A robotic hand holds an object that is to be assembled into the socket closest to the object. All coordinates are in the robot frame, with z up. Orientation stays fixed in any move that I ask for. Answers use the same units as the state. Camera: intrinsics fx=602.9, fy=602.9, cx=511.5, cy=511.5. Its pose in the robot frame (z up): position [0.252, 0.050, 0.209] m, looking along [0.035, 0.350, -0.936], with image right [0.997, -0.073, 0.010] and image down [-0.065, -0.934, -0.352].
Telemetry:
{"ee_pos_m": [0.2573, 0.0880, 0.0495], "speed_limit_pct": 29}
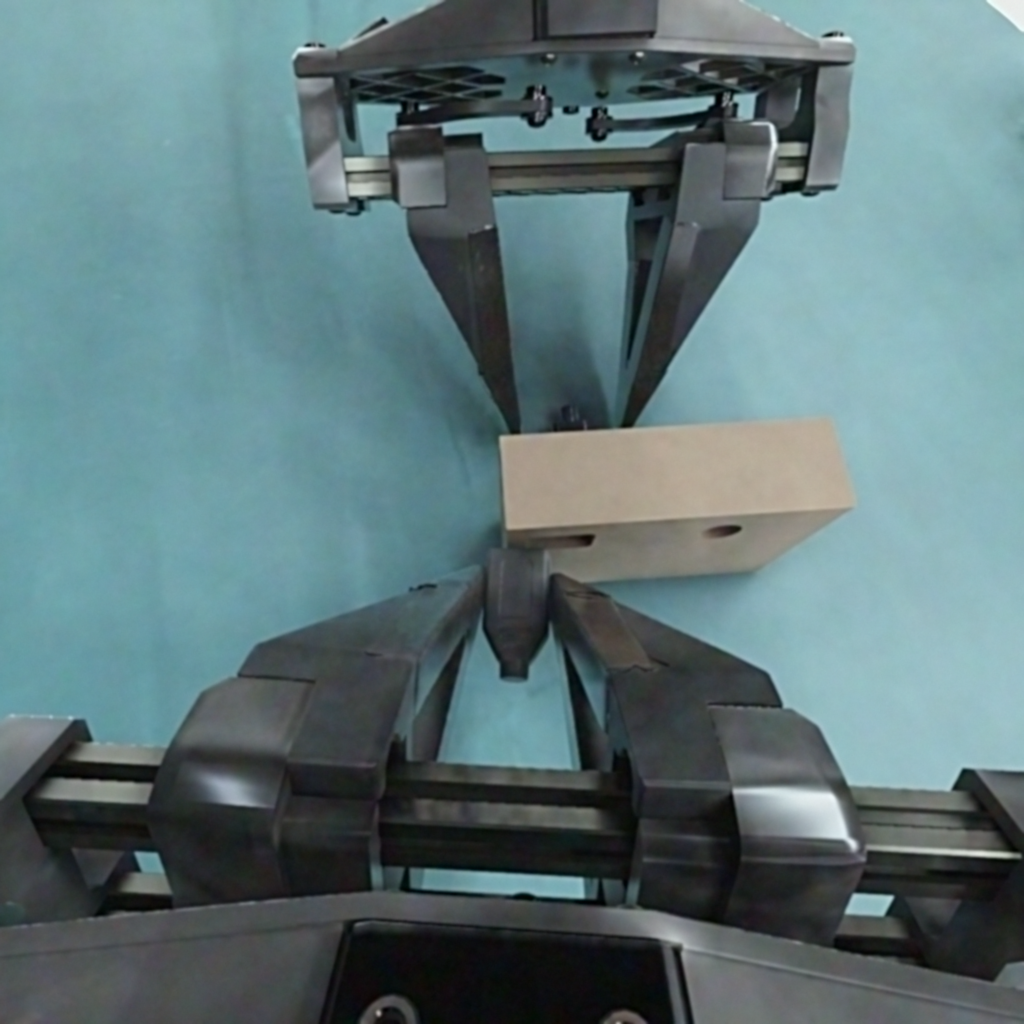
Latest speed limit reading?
29%
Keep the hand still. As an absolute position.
[0.2573, 0.0880, 0.0495]
